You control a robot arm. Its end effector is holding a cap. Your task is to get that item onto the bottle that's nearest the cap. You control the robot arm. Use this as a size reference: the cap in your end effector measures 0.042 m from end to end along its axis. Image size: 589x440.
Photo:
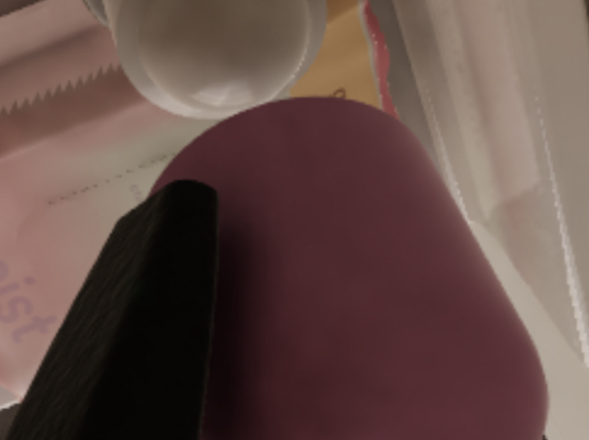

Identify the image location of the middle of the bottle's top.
[240, 71]
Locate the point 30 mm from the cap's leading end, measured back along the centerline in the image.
[363, 408]
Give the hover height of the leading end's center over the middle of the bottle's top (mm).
28.7 mm
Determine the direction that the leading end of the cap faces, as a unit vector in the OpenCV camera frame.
[-0.24, -0.62, 0.75]
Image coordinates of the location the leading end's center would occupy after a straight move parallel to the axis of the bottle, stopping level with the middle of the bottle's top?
[237, 94]
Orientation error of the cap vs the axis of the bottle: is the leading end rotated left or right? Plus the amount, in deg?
left, 0.4°
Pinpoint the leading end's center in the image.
[289, 225]
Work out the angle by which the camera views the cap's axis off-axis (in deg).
41.6°
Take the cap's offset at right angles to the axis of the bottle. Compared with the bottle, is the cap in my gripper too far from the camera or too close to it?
It's too far from the camera.
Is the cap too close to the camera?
No.
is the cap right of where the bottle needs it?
no
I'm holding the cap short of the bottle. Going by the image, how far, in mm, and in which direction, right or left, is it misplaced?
1.6 mm, left
